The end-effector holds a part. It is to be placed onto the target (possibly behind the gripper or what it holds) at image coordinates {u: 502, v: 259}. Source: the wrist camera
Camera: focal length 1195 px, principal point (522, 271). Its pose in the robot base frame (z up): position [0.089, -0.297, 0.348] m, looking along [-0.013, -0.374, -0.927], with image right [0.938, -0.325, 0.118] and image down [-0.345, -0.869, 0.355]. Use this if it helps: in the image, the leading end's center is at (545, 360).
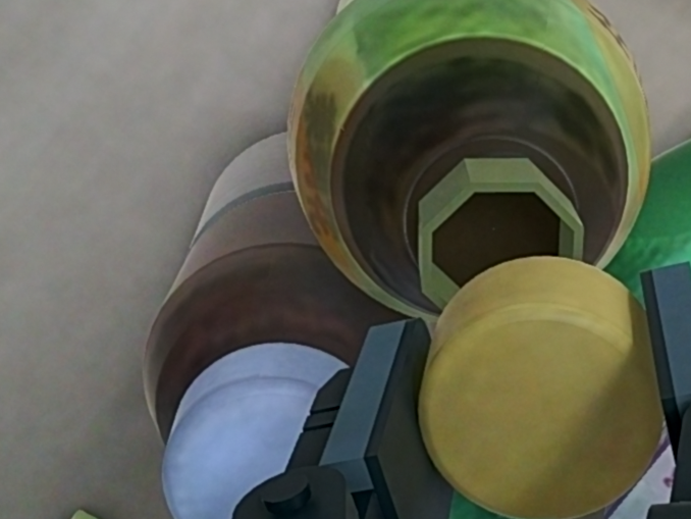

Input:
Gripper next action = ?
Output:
Tilt the part's rear end 10° to the right, pivoting on its leading end. Move the part 2 mm to the left and 8 mm toward the viewer. Then push it straight on.
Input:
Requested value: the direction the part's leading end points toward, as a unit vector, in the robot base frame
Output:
[0.16, -0.04, -0.99]
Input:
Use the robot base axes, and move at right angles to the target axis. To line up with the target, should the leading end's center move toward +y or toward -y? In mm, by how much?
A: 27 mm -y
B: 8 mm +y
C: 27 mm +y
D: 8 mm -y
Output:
B
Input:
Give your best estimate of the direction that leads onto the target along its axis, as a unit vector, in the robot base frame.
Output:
[0.00, 0.00, -1.00]
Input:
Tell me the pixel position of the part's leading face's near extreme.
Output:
(514, 256)
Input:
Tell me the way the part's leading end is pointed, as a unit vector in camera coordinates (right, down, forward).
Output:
[0.05, -0.38, 0.93]
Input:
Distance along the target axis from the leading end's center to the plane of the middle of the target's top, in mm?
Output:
20 mm
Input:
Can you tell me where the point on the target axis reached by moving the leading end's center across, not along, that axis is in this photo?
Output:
(518, 313)
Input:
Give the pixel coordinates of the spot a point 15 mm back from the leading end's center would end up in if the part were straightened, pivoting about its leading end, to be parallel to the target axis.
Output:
(561, 411)
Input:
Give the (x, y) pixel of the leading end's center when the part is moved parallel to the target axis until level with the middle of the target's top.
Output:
(526, 302)
